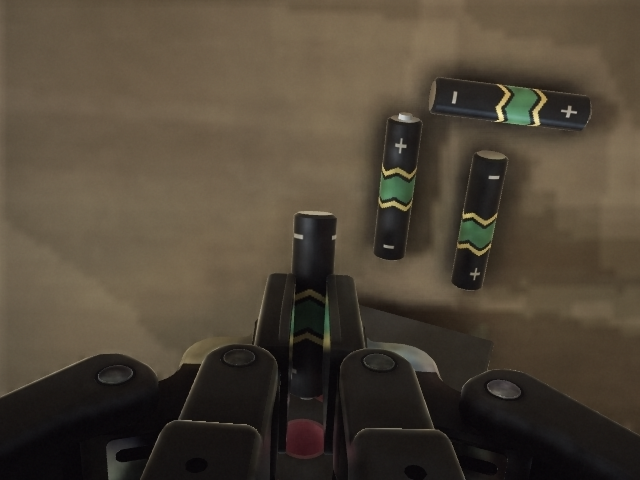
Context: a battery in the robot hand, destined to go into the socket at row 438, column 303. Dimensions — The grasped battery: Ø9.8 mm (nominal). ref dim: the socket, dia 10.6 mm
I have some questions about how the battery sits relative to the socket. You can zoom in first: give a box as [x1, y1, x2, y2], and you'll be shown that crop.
[140, 160, 460, 480]
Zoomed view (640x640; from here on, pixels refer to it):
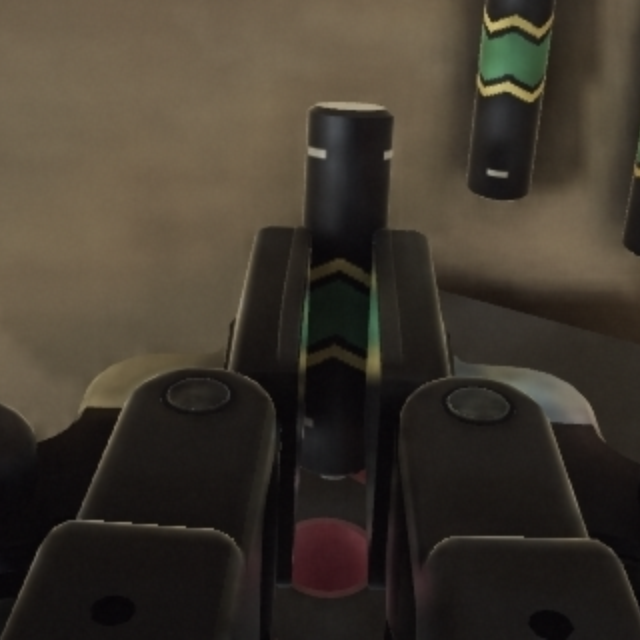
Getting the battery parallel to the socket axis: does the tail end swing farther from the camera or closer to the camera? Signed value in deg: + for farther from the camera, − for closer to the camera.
-17
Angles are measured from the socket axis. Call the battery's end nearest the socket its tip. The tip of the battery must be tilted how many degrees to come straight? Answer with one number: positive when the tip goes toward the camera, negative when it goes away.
-17°
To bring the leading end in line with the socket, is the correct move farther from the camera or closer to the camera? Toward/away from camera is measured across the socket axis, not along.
closer
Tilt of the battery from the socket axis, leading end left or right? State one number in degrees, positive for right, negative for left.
1
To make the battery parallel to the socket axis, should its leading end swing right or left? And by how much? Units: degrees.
1° left
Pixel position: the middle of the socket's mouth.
[327, 556]
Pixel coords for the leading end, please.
[332, 473]
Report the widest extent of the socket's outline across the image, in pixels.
92
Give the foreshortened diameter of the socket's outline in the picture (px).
67
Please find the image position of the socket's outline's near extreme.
[324, 591]
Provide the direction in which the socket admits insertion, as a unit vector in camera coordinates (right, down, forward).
[-0.07, 0.90, 0.44]
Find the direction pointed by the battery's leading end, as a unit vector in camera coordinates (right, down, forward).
[-0.05, 0.99, 0.15]
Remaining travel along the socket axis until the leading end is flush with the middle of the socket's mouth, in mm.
6 mm
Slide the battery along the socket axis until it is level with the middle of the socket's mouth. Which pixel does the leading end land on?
[329, 512]
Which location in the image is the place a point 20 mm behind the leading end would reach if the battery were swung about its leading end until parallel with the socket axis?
[343, 331]
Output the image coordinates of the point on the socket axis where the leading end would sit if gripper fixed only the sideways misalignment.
[330, 516]
